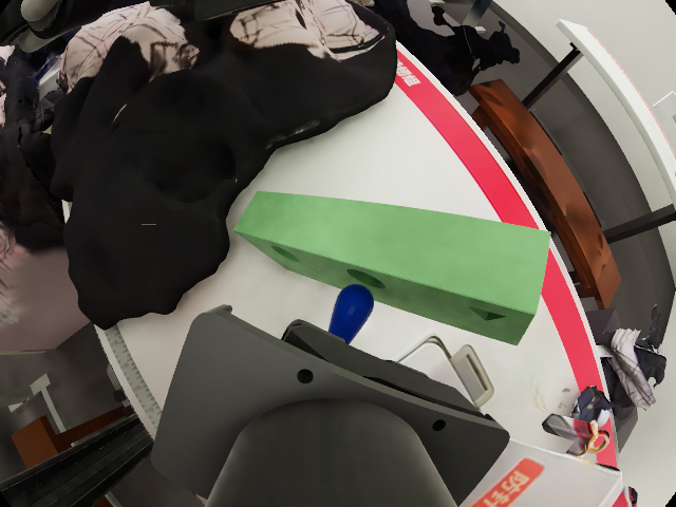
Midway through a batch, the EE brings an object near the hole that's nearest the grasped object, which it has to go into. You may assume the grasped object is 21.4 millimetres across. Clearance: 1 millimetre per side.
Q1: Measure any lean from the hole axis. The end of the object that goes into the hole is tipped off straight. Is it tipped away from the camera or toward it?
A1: toward
